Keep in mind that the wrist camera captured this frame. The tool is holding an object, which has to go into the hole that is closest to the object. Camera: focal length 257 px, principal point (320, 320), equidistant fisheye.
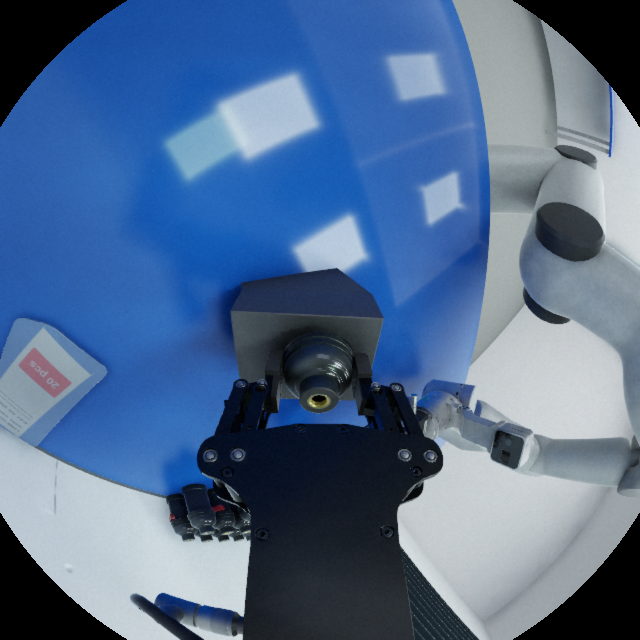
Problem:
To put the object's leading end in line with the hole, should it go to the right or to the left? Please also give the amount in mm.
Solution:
Right, 0.8 mm
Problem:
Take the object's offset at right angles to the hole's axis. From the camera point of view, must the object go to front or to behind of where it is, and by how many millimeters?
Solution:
To behind, 7.1 mm
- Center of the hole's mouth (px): (319, 362)
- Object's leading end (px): (317, 361)
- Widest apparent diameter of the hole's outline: 72 px
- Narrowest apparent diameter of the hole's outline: 55 px
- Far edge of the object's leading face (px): (319, 386)
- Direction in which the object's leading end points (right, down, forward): [-0.02, -0.51, 0.86]
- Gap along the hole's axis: 7.2 mm
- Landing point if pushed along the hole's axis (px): (317, 353)
